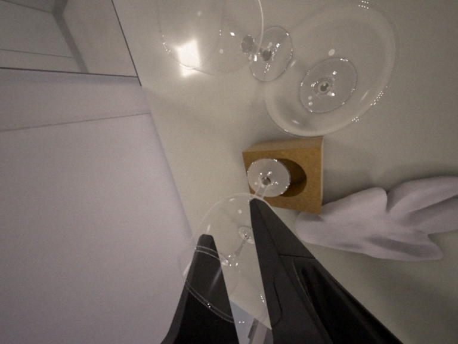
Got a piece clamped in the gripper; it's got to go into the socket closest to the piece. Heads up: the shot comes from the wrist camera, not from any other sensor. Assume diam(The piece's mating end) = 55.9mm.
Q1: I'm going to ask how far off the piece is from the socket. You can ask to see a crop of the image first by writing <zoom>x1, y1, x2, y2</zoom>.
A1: <zoom>120, 80, 350, 310</zoom>
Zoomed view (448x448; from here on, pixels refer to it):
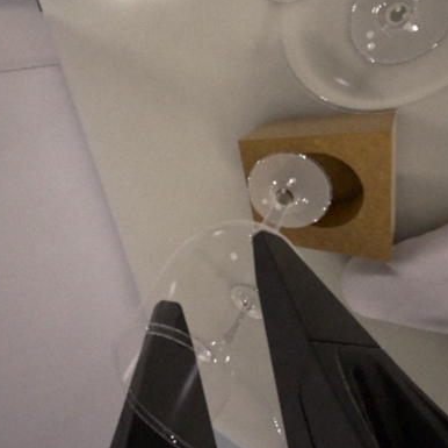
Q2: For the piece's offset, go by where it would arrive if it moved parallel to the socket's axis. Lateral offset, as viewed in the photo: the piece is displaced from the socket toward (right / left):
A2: Left
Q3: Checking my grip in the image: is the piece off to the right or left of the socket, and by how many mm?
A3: Left, 17 mm
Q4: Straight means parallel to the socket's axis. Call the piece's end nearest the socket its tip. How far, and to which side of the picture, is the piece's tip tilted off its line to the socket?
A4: 6° to the left
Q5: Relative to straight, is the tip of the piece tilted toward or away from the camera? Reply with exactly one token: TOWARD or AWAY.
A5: AWAY
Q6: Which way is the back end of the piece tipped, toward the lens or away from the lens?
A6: Toward the lens
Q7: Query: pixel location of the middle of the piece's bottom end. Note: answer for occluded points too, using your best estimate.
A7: (287, 190)
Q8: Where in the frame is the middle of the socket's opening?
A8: (316, 192)
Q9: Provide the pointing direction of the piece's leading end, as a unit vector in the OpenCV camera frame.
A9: [0.41, -0.37, 0.83]
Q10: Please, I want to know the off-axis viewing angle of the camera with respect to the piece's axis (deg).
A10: 26 deg
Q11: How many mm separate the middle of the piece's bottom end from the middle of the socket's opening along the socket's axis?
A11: 11 mm
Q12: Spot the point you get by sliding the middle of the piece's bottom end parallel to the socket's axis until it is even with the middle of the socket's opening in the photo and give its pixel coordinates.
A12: (292, 183)
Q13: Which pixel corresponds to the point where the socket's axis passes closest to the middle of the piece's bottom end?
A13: (312, 199)
